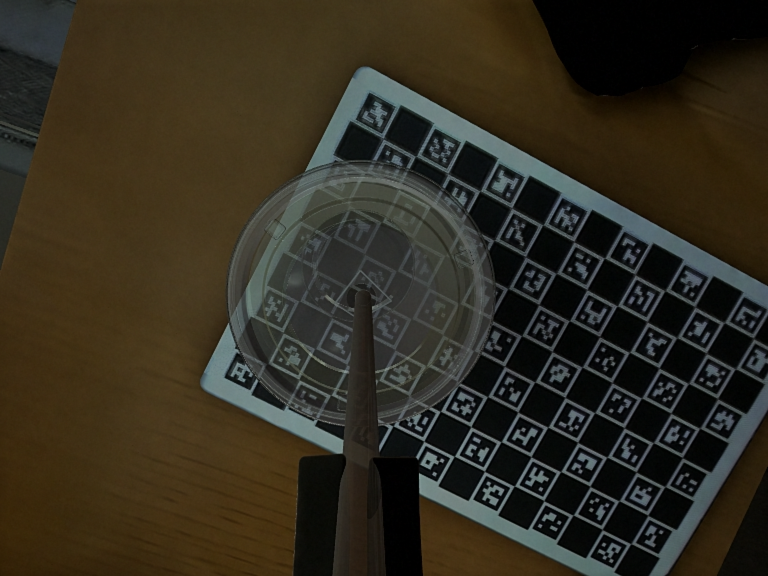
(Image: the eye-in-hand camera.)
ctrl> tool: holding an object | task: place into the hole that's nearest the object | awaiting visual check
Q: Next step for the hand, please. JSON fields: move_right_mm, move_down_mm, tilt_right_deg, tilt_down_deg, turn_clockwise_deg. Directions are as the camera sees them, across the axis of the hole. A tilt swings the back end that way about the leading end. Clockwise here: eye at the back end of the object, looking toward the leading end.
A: {"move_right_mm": 0.3, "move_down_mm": 0.4, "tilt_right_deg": 0, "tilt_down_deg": -1, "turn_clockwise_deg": 0}
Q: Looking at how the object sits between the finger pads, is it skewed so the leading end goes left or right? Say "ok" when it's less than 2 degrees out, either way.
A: ok
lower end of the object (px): (363, 297)
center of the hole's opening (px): (364, 295)
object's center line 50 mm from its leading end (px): (362, 329)
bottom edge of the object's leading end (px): (363, 306)
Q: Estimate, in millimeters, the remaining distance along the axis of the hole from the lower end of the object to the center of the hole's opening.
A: Can't tell exactly when looking along the axis: about 0 to 14 mm. A side view would settle it.
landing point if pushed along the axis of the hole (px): (363, 294)
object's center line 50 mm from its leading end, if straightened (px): (361, 325)
